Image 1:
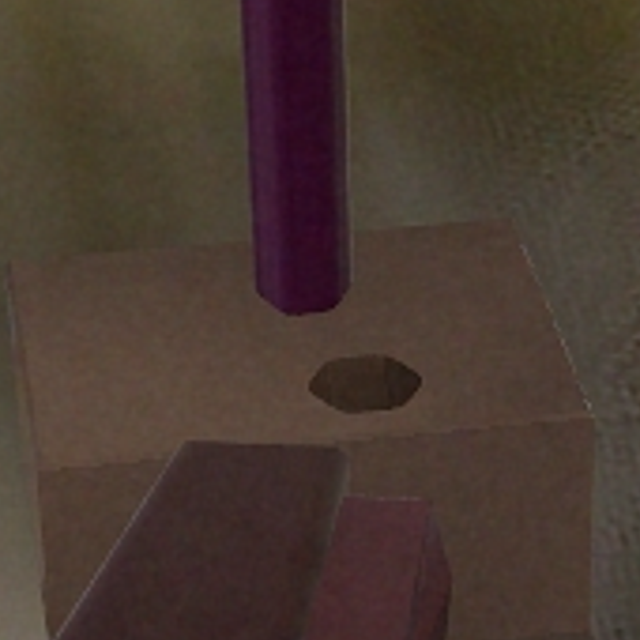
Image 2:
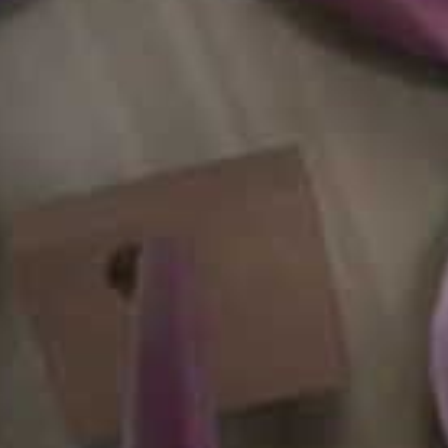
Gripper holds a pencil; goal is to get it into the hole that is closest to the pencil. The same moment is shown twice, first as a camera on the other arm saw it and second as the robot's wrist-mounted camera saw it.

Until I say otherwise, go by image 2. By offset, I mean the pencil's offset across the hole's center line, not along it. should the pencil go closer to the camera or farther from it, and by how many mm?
farther from the camera, 8 mm
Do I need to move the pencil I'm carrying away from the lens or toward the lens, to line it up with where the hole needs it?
I need to move it away from the lens.
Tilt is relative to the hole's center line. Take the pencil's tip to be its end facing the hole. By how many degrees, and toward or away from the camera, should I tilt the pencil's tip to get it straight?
9 degrees, toward the camera.
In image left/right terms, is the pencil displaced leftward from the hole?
No
